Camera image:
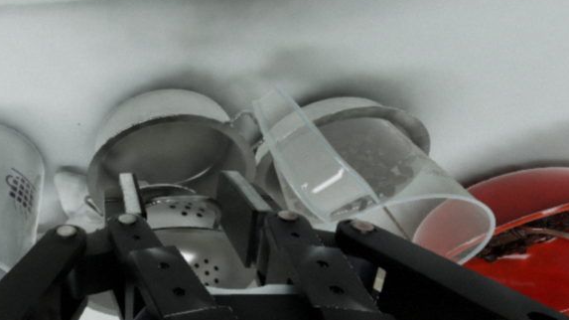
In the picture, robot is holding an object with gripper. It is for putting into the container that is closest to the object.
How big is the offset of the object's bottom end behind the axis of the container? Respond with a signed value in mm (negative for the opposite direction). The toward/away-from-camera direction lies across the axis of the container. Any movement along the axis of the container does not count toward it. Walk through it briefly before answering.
Leading end at (155, 214), container at (169, 181)
Gap along the axis ≈ 23.1 mm
Pushed straight in, it lands at (151, 185)
Its miss has a component of 0.8 px away from the viewer
Scale that way ≈ 1.13 px/mm
Offset = 0.8 / 1.13 = 0.7 mm
=> 0.7

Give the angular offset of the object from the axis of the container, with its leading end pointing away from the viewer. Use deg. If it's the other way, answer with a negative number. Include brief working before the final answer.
If it were straight, the object would be seen about 51° from end-on
It's seen about 57° from end-on
Its back end leans 57 - 51 = 6° away from the viewer, so its leading end points toward the viewer
=> -6

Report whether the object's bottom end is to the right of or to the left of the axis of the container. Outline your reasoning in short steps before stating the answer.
Leading end at (155, 214), container at (169, 181)
Gap along the axis ≈ 23.1 mm
Pushed straight in, it lands at (151, 185)
Its miss has a component of 18.3 px to the left
Scale that way ≈ 1.67 px/mm
Offset = 18.3 / 1.67 = 11.0 mm
=> Left
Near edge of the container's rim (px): (161, 123)
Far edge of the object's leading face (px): (160, 239)
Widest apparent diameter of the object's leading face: 100 px
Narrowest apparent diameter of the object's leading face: 55 px
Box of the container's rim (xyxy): [94, 122, 247, 228]
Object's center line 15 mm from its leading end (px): (158, 237)
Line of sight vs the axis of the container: 47 deg
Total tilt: 6 deg
